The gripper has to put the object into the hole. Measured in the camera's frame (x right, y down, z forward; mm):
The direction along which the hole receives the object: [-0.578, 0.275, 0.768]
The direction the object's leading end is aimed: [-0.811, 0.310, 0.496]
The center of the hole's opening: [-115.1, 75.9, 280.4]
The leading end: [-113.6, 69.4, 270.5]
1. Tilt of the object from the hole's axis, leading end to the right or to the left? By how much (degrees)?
Left, 19 degrees

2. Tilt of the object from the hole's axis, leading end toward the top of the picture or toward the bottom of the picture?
Down

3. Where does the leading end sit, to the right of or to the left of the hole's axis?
Left

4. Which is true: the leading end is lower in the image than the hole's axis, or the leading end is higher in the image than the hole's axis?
Higher
